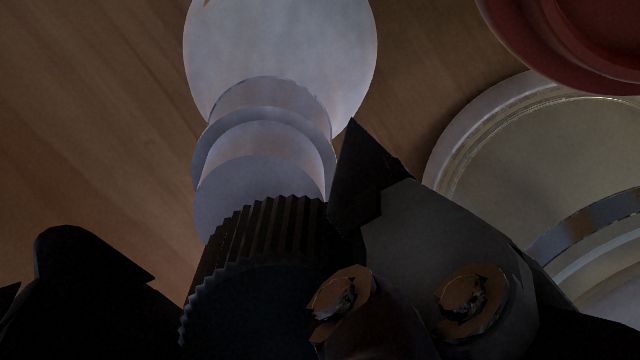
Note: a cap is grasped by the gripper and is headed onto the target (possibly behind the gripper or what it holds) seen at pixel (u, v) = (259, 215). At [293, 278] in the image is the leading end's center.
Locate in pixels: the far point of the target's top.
[255, 271]
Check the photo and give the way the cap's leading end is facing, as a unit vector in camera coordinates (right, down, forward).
[0.03, -0.40, 0.91]
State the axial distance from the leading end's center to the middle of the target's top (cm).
2.09 cm
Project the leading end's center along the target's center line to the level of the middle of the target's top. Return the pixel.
[295, 217]
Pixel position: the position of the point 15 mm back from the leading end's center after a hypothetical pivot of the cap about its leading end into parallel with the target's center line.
[291, 335]
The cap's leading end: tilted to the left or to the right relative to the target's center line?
Right
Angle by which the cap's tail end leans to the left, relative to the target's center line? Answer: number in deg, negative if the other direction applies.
2.8
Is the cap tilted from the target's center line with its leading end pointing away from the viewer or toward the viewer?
Away
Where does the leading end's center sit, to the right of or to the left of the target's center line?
Right
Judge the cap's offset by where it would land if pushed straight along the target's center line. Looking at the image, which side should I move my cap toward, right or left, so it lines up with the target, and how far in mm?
Left, 7.0 mm
